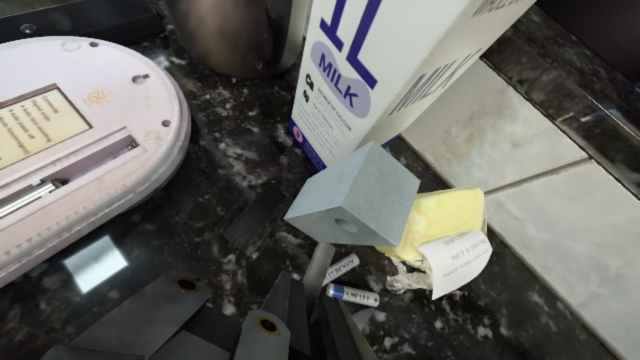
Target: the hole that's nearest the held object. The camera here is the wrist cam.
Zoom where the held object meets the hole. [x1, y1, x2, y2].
[270, 210, 380, 320]
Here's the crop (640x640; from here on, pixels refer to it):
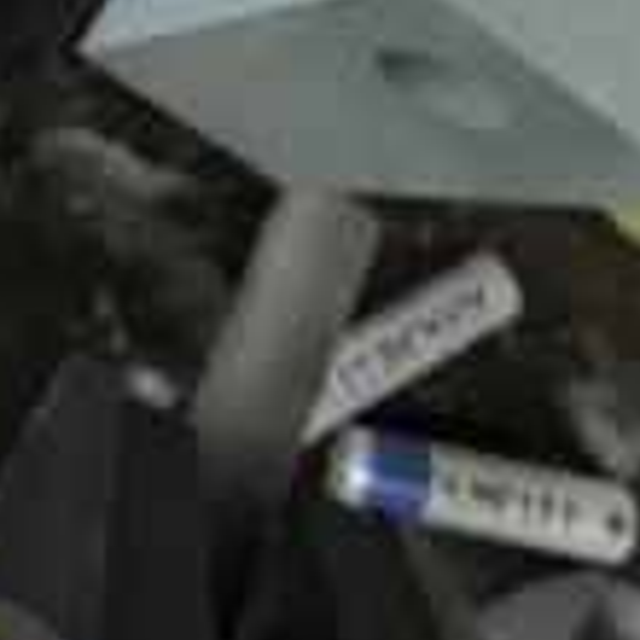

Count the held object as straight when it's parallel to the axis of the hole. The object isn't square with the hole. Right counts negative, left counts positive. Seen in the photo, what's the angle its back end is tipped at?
-5°

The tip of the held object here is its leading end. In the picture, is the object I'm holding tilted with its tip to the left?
Yes

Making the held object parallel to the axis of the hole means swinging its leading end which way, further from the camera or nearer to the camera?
Nearer

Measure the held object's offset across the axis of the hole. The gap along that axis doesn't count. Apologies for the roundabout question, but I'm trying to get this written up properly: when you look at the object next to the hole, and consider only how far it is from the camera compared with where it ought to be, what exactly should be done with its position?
Move it closer to the camera

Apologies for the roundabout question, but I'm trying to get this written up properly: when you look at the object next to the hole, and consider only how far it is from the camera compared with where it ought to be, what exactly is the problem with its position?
It's too far from the camera
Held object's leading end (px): (332, 203)
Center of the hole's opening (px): (445, 91)
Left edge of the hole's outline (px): (375, 56)
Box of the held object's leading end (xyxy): [284, 175, 382, 230]
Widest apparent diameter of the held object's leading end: 106 px
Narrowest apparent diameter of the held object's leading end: 38 px
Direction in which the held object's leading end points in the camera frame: [0.37, -0.73, 0.58]
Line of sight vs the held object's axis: 69°
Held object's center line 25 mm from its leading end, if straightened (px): (208, 456)
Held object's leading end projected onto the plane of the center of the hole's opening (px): (389, 86)
